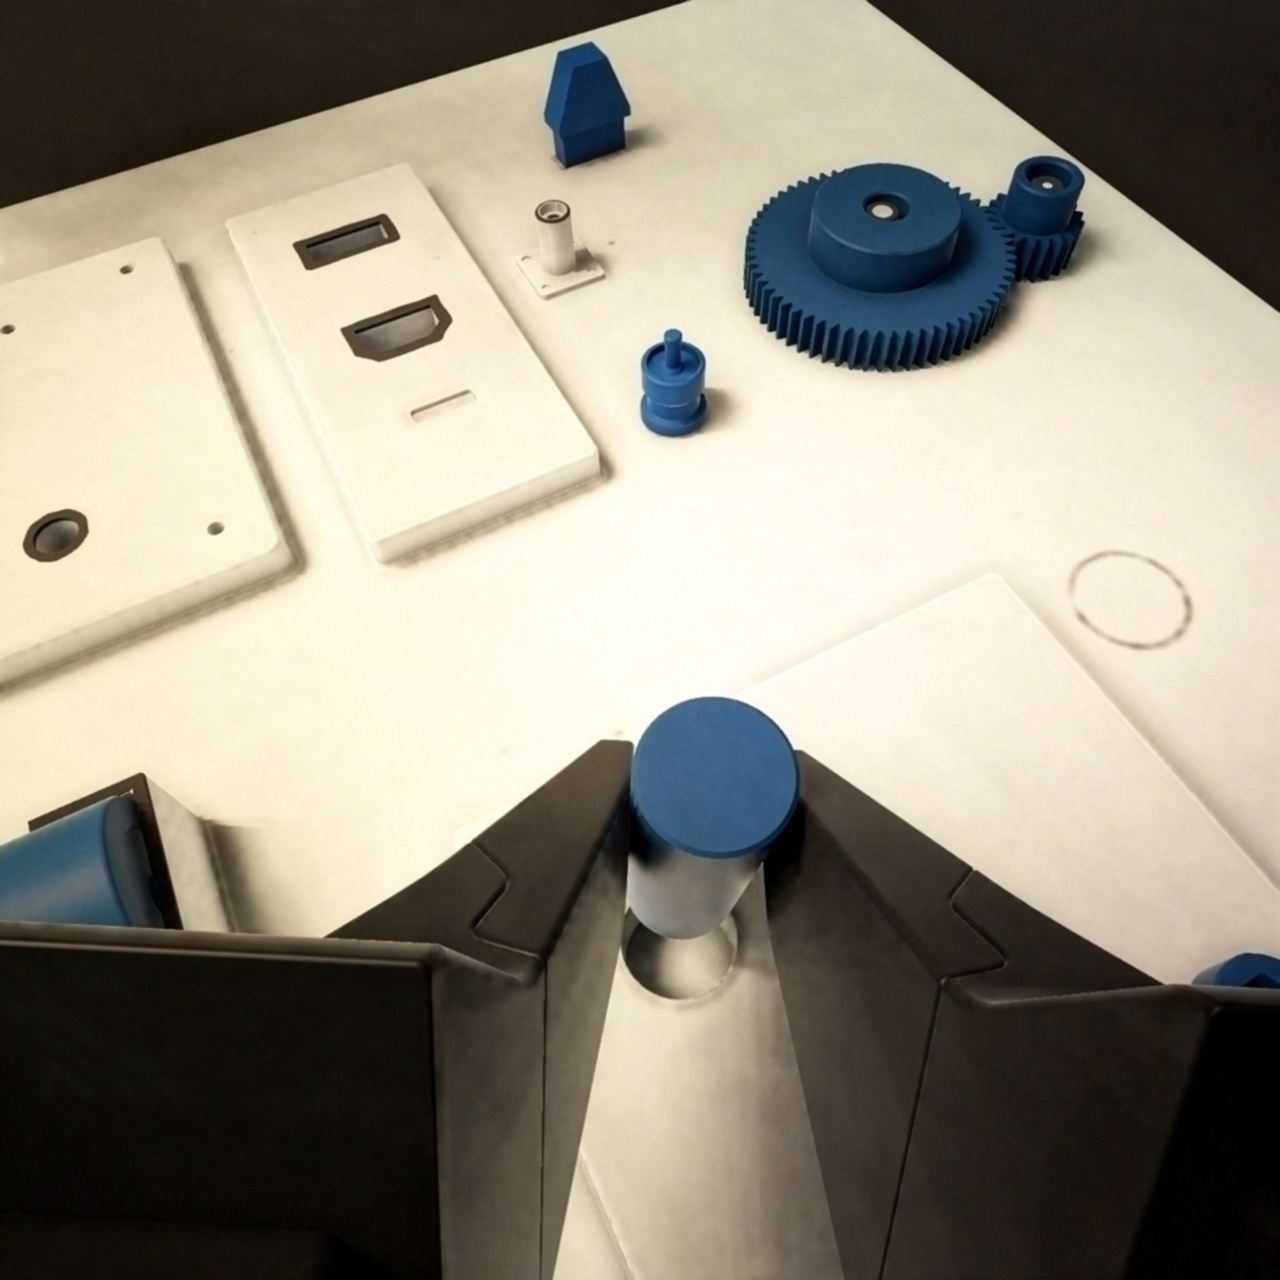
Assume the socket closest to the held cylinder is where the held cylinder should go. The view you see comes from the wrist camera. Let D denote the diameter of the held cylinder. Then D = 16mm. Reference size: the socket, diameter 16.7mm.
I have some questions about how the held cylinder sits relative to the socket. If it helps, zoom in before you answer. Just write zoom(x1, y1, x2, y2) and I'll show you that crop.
zoom(410, 670, 860, 1120)
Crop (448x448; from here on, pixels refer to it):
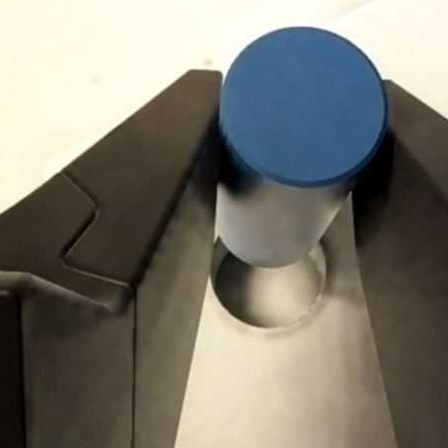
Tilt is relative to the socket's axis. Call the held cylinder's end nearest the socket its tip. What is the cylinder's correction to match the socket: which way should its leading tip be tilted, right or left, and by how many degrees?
Right, 3.9 degrees
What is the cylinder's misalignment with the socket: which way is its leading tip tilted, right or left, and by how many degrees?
Left, 3.9 degrees
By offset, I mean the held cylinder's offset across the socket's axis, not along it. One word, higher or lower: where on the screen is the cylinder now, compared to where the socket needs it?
higher
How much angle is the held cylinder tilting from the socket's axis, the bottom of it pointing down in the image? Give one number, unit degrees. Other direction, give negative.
-4.8
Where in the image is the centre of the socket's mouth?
(267, 266)
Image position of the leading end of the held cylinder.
(269, 210)
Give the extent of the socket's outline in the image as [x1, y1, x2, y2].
[210, 210, 324, 327]
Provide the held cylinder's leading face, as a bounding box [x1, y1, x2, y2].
[213, 155, 325, 268]
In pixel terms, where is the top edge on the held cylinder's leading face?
(268, 154)
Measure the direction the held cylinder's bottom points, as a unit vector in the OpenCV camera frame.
[-0.03, 0.44, 0.90]
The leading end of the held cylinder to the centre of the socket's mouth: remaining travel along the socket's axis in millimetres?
Hard to tell from nearly end-on: roughly 0 to 14 mm. A look from the side would help.
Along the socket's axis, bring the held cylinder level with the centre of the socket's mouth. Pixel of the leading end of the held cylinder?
(269, 225)
